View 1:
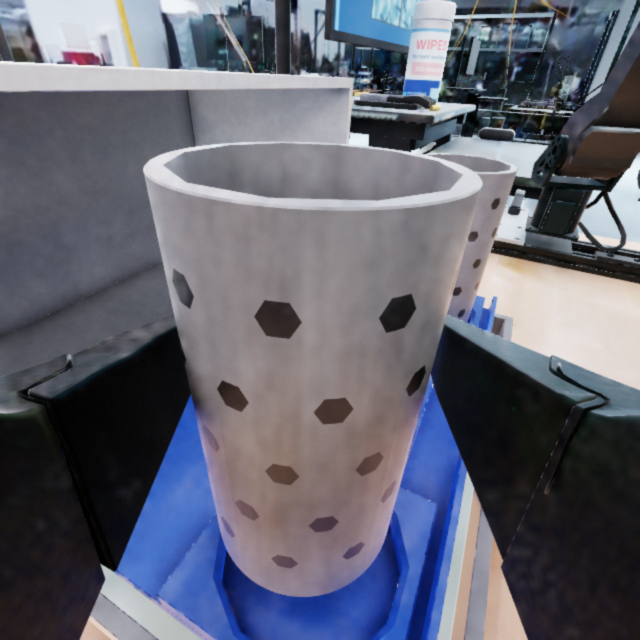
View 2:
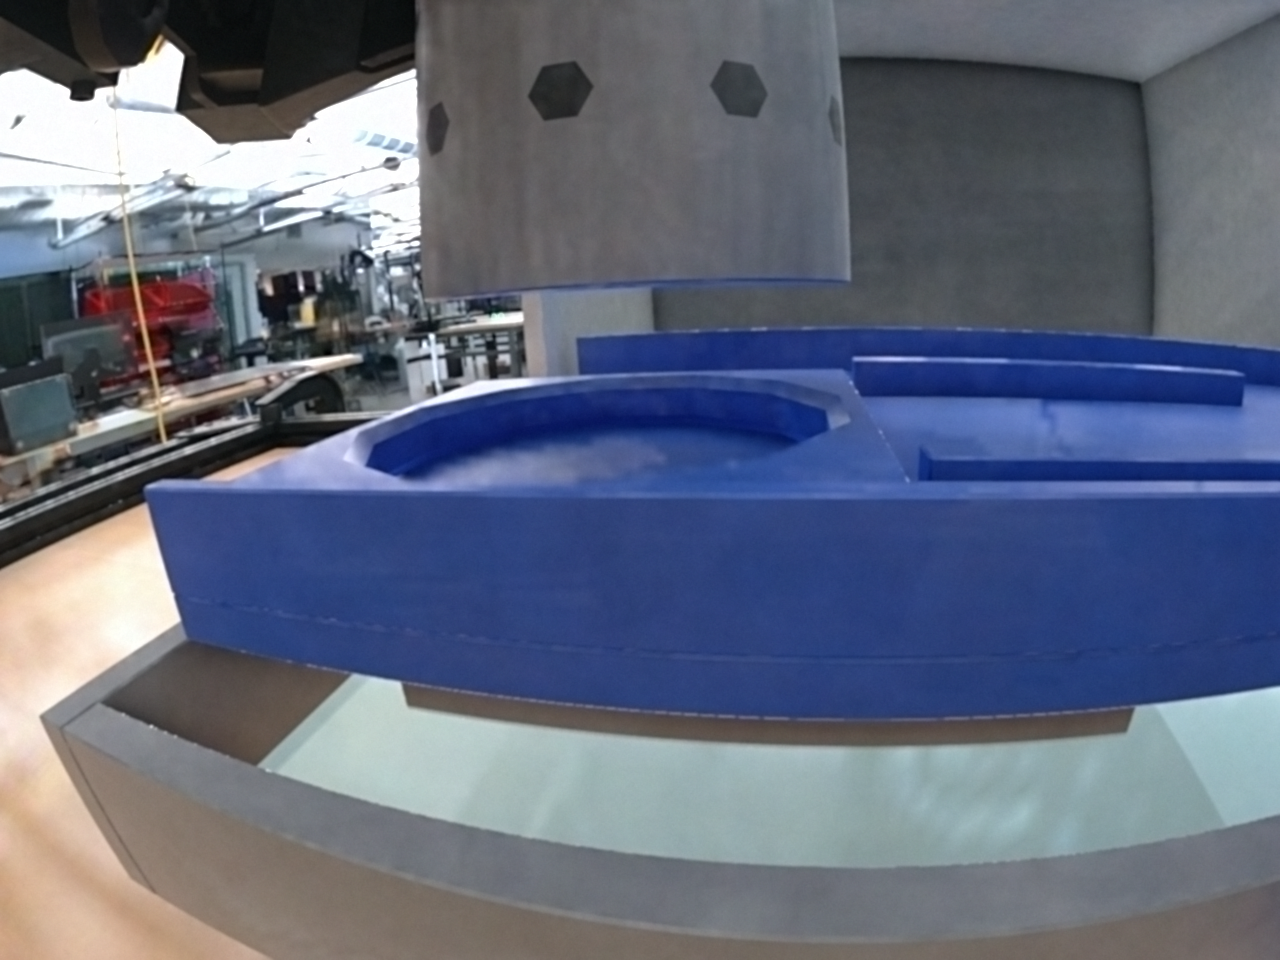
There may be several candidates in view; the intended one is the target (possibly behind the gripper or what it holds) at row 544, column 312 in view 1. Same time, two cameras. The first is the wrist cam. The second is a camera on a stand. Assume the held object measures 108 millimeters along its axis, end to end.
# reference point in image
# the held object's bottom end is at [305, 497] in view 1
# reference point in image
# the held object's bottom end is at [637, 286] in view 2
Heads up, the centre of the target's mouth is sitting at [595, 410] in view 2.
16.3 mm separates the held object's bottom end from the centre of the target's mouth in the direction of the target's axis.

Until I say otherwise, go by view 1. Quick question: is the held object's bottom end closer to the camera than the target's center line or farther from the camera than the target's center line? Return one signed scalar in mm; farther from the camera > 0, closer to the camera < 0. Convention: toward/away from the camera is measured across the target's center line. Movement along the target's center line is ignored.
8

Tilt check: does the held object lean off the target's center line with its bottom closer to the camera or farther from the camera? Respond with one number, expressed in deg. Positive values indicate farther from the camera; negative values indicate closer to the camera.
-1.2
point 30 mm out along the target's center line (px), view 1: [314, 497]
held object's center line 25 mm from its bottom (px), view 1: [306, 451]
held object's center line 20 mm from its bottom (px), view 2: [630, 146]
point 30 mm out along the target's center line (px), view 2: [578, 188]
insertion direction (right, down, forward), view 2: [0.07, 0.96, 0.28]
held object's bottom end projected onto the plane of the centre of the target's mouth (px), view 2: [644, 401]
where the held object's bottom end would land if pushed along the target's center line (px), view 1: [304, 521]

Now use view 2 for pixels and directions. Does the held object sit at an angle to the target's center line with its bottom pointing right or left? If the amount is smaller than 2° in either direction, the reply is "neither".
neither

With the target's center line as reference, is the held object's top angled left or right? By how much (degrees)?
1.2° right
